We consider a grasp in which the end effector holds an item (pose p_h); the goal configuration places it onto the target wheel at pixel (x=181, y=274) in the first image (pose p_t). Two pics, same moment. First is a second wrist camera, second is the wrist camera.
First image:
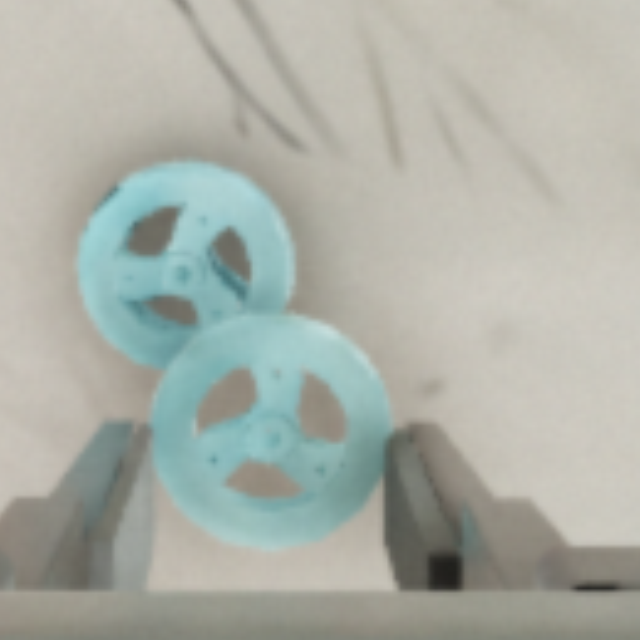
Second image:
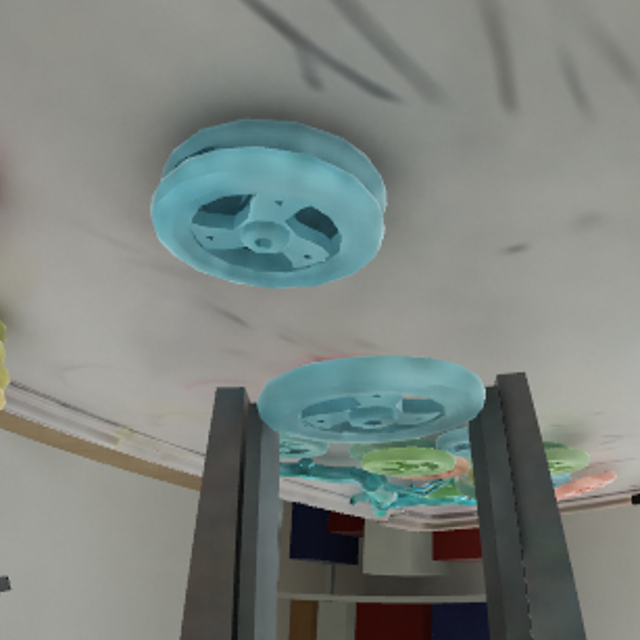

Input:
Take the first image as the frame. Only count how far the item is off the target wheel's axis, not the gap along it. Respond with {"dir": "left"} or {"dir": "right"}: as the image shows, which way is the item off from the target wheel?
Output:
{"dir": "right"}

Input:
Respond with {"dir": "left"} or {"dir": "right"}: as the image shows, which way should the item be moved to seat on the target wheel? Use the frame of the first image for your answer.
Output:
{"dir": "left"}

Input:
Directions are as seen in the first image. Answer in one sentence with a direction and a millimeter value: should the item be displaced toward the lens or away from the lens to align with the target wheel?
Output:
It should be displaced 10 mm toward the lens.

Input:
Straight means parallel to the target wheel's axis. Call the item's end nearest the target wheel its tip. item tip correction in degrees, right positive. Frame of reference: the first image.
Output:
4
